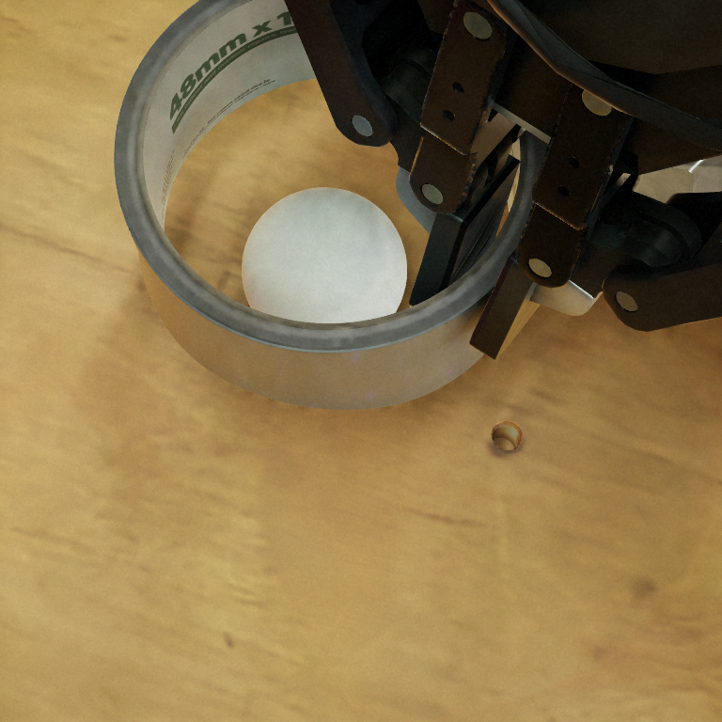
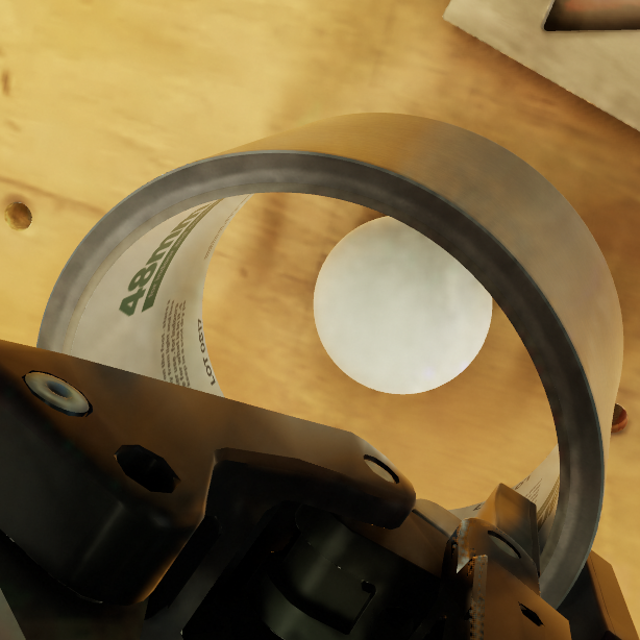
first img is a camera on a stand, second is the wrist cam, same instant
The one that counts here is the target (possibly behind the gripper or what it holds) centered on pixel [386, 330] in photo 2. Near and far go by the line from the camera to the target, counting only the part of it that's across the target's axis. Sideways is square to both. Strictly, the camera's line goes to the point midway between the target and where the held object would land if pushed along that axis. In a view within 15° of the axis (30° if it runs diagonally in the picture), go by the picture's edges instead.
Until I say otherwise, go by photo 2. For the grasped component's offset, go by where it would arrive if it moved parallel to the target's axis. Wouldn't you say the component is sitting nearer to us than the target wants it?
Yes
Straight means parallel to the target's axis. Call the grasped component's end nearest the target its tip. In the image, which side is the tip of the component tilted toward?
Right
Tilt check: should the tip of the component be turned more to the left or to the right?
left
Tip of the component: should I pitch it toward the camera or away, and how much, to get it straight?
Away, 4°
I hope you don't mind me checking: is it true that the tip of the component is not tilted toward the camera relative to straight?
No
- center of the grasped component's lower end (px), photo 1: (336, 225)
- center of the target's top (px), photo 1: (329, 240)
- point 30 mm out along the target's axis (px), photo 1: (339, 191)
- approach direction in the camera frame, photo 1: [-0.08, 0.32, 0.94]
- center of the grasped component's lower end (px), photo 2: (386, 332)
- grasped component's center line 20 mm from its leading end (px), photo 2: (354, 367)
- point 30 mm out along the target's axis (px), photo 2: (354, 382)
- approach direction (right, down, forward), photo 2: [0.15, -0.20, 0.97]
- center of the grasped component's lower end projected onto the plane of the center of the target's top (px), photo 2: (392, 323)
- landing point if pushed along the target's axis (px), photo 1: (335, 234)
